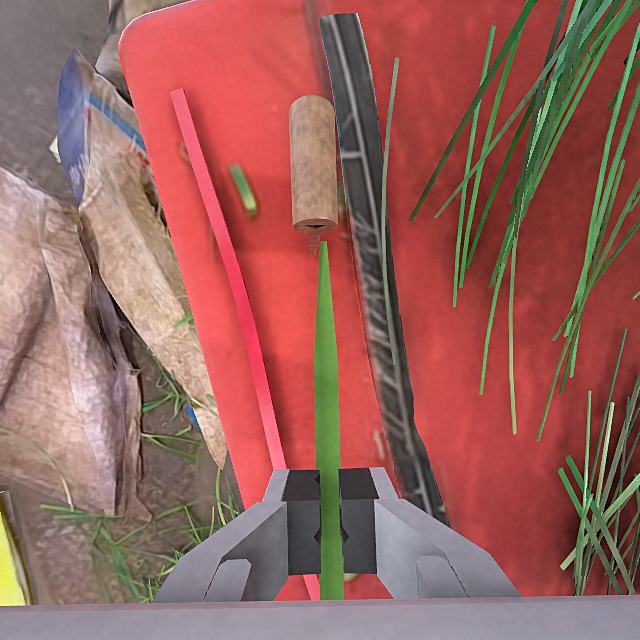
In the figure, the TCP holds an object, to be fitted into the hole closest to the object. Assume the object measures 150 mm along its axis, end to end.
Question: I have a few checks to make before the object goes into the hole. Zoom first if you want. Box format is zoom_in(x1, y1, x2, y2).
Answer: zoom_in(270, 190, 400, 320)
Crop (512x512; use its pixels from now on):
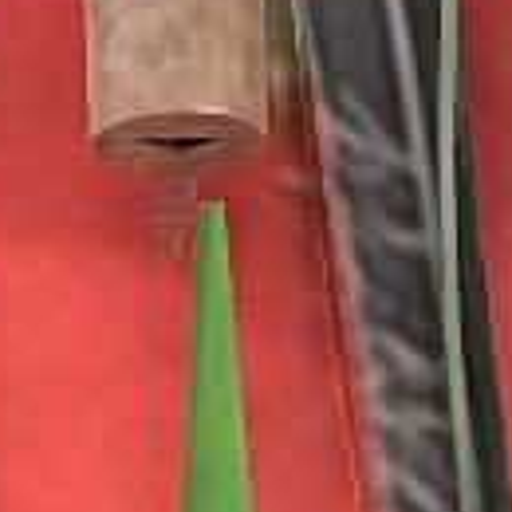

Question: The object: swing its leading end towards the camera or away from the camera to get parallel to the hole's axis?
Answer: towards

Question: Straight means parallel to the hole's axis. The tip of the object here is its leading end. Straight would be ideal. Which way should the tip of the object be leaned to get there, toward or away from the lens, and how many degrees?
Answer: Toward the lens, 4°

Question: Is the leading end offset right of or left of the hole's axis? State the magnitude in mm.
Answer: 2.4 mm right

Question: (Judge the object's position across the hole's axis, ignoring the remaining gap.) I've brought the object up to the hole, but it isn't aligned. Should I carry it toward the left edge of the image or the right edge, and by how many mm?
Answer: The left edge, 2.4 mm

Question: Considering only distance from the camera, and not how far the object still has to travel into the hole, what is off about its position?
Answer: It is too close to the camera

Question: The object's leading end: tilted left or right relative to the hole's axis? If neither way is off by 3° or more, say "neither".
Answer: neither
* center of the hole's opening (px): (179, 145)
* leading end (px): (209, 203)
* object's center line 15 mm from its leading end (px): (214, 385)
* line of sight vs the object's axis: 70°
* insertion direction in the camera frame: [-0.03, -1.00, -0.03]
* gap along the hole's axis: 6.2 mm
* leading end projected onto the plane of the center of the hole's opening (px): (207, 127)
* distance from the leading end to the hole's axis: 4.6 mm
